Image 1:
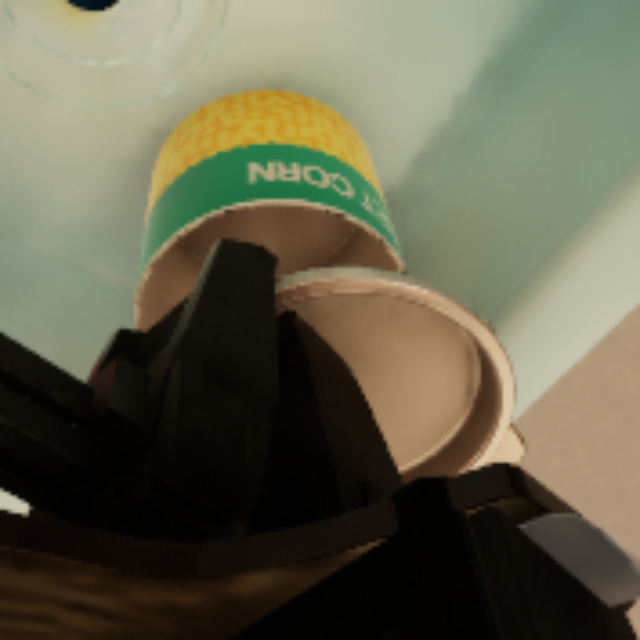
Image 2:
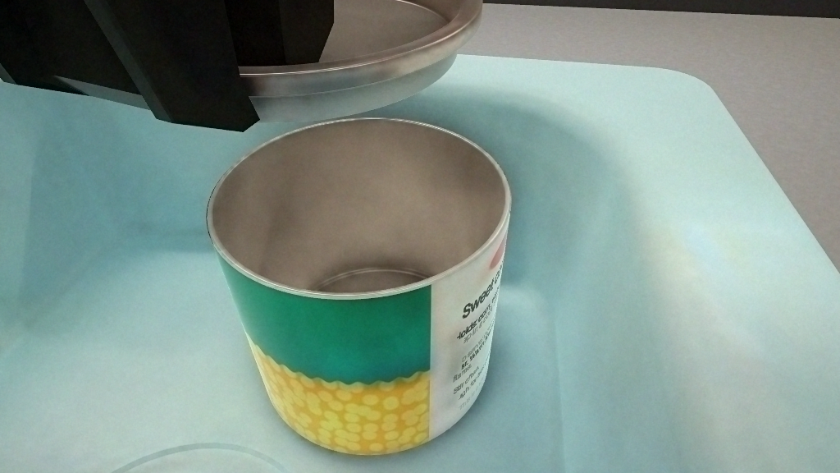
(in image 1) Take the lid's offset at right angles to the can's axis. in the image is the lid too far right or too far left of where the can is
too far right
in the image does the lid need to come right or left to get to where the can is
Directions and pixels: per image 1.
left
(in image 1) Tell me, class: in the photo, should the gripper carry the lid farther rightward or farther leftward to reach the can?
It should carry it farther leftward.
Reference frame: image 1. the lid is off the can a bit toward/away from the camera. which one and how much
toward, 3.9 mm
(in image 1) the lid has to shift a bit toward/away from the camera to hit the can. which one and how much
away, 3.9 mm
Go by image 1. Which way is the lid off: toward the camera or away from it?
Toward the camera, 3.9 mm.
